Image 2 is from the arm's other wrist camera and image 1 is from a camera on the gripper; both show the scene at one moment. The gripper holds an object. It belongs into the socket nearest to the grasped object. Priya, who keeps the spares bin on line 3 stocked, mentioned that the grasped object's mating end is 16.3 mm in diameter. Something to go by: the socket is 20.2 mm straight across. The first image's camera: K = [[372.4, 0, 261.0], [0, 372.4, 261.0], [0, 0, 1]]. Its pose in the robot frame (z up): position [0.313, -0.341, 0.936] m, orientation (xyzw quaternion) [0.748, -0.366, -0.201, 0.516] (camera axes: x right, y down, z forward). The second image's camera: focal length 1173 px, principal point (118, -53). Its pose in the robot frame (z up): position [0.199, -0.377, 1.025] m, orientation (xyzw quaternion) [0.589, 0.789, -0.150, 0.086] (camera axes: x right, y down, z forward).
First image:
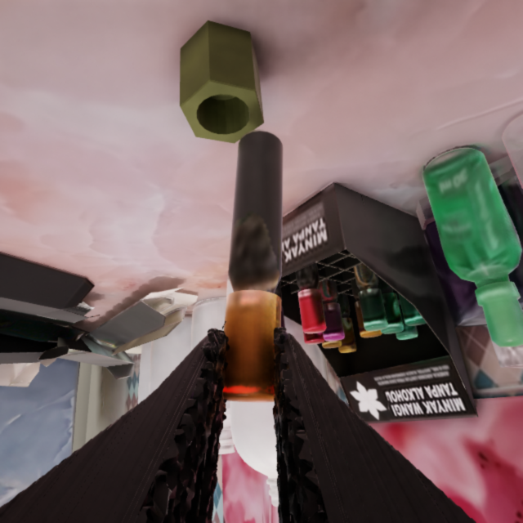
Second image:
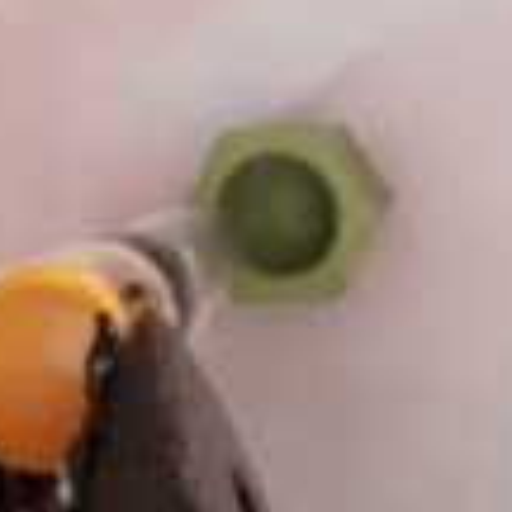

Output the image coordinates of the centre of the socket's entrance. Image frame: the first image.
(223, 115)
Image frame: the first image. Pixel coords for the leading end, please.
(260, 144)
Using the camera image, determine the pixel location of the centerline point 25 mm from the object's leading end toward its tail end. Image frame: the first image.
(257, 202)
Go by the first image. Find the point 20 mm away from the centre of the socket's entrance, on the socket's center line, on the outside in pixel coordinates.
(225, 158)
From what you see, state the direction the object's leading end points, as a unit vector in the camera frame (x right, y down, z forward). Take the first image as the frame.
[0.04, -0.91, 0.42]
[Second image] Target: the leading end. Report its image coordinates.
(183, 261)
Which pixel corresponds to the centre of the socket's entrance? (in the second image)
(276, 214)
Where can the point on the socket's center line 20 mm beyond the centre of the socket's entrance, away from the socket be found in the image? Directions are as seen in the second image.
(251, 225)
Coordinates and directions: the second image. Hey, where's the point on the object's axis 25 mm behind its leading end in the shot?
(156, 280)
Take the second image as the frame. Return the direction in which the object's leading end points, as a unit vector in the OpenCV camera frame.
[0.20, 0.16, 0.97]
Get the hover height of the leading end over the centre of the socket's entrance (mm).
15.9
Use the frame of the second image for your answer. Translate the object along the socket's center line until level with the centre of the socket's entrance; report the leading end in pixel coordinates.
(208, 250)
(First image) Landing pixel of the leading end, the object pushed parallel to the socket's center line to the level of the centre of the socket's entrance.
(257, 111)
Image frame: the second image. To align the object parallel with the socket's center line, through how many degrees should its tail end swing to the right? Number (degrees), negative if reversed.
-7
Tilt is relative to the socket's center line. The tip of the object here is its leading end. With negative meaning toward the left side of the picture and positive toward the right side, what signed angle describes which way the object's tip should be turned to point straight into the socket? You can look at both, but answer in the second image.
+7°
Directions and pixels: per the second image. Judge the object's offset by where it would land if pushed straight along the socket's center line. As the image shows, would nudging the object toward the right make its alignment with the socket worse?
No
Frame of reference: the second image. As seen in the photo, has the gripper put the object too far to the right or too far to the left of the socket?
It has put it too far to the left.
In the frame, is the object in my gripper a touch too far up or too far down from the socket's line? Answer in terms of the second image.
down
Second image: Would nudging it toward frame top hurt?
No
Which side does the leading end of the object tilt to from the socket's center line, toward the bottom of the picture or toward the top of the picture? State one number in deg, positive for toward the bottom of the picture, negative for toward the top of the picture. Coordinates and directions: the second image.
1
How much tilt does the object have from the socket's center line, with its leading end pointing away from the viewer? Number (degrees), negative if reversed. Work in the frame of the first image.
2
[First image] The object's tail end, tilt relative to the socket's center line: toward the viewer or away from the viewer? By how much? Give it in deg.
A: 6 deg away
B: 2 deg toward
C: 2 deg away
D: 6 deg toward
B
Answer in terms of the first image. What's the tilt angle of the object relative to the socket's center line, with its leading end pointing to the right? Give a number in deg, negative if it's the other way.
7
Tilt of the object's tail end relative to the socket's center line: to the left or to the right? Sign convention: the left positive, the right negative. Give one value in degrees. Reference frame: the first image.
7
